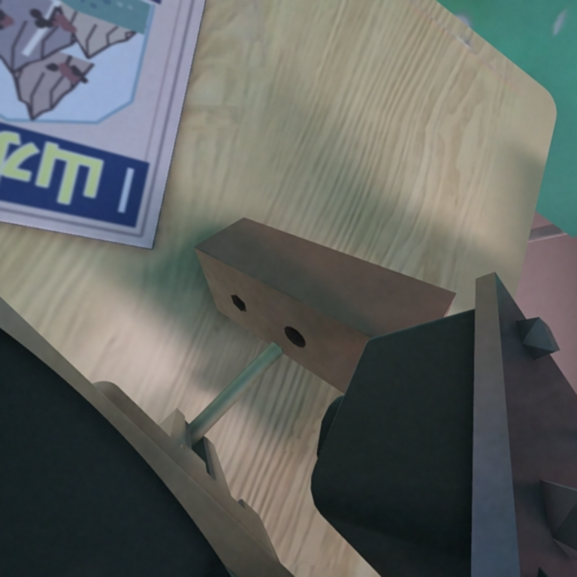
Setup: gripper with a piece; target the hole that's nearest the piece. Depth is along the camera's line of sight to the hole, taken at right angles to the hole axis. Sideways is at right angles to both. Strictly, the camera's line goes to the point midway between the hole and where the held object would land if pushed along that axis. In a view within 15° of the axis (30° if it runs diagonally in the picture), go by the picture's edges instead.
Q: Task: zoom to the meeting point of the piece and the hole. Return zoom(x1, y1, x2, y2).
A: zoom(220, 320, 330, 430)
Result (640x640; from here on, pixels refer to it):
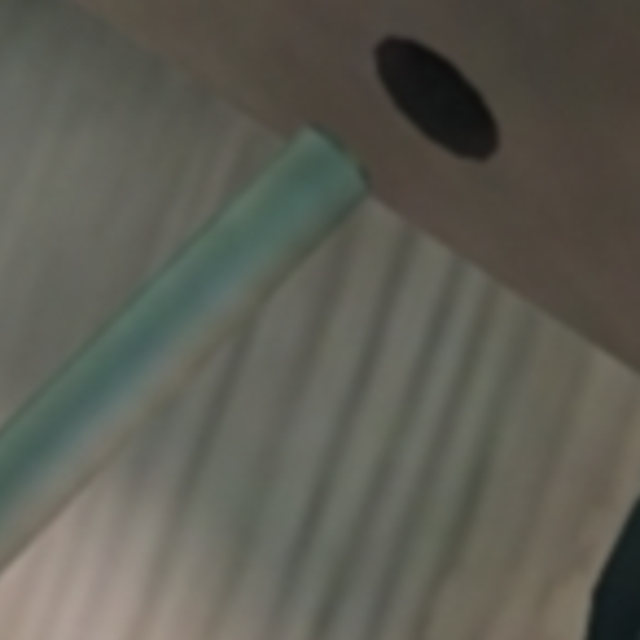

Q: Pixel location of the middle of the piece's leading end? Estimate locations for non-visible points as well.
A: [343, 152]

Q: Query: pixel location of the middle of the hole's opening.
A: [435, 99]

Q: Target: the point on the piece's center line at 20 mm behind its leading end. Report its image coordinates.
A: [118, 381]

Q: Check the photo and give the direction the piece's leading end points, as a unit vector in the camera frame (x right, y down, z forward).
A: [0.69, -0.64, 0.33]

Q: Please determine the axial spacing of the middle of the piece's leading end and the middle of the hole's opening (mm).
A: 7.8 mm

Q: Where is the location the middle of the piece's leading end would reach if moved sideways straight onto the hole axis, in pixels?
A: [362, 175]

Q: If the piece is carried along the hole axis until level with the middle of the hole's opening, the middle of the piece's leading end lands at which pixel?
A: [417, 77]

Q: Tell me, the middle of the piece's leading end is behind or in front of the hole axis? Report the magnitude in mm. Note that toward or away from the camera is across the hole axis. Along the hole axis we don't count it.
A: In front, 0.4 mm

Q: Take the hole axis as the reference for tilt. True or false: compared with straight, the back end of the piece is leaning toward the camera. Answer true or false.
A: false

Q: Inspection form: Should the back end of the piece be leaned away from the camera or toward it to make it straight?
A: The back end should be leaned 13° toward the camera.

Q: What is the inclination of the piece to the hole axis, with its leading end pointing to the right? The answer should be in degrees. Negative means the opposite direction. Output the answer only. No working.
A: 0
